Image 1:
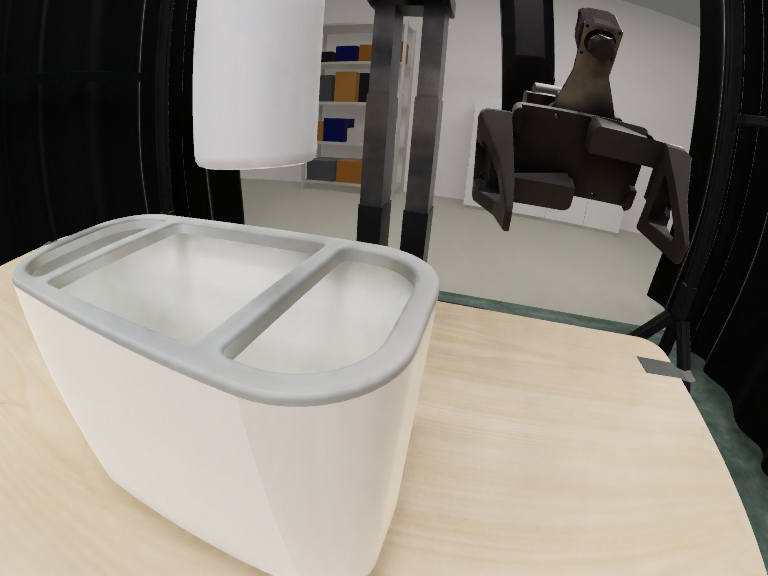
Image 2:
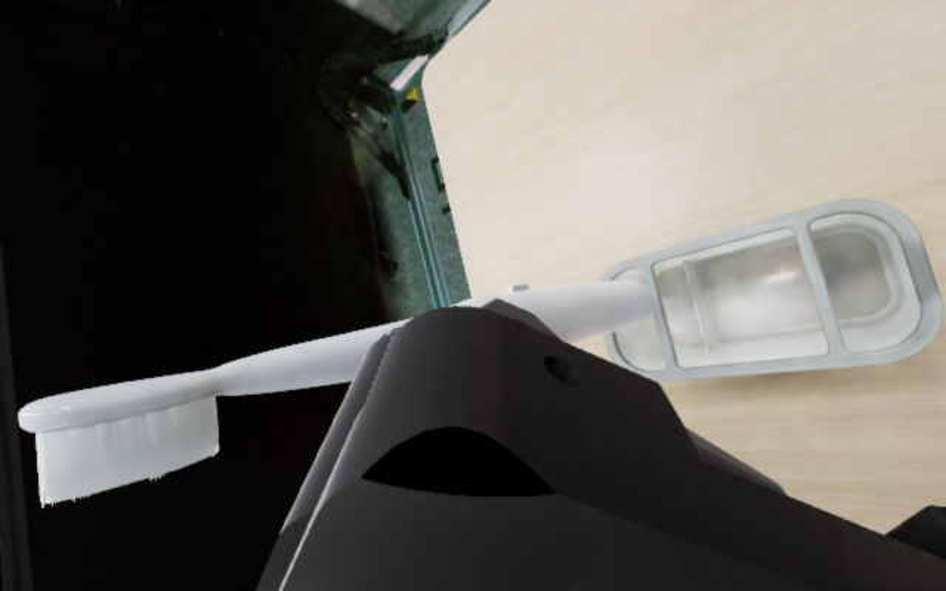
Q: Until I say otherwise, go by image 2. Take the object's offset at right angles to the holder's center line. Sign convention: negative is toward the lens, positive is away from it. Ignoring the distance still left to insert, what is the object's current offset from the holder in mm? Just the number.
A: -16.9
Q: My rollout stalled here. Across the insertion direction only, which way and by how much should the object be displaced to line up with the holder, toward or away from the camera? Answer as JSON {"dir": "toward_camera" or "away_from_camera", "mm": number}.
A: {"dir": "away_from_camera", "mm": 16.9}
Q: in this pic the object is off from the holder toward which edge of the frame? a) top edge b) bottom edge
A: a
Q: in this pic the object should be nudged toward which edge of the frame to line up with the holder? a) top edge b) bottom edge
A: b
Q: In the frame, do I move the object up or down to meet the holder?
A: down
